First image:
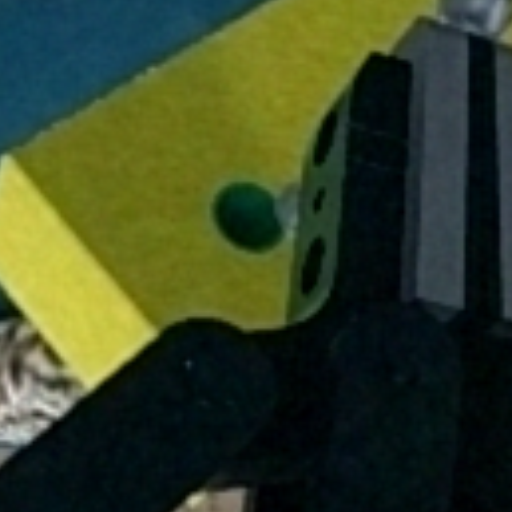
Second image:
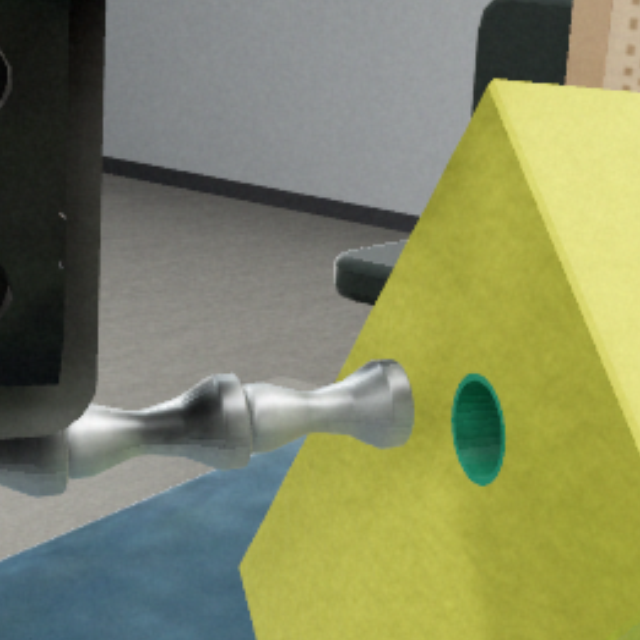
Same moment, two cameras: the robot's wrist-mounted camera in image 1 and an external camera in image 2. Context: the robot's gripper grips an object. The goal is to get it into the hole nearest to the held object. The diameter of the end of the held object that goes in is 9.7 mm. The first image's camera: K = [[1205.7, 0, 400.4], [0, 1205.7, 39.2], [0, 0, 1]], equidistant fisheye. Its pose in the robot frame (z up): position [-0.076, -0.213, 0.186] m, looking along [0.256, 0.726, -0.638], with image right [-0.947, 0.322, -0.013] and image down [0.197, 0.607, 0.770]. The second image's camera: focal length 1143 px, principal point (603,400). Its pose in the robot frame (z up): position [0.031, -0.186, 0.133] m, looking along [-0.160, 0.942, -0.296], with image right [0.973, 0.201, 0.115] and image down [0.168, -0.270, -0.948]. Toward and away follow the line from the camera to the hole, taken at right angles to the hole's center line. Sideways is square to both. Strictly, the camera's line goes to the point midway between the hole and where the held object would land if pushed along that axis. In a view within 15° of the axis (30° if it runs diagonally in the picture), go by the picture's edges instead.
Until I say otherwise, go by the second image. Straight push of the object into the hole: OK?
No. Shift the object 3.8 mm down in the image and 5.3 mm towards the camera. Then push it straight in.
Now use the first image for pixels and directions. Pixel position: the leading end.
(303,215)
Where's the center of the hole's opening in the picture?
(249,216)
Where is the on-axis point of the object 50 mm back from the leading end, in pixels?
(463,12)
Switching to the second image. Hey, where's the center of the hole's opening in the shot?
(477,429)
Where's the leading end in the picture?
(397,402)
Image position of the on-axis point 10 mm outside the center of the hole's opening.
(392,437)
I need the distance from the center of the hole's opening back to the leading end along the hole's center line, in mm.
6.7 mm
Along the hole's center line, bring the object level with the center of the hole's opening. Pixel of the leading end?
(452,398)
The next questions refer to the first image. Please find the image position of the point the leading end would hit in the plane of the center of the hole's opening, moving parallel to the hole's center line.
(287,235)
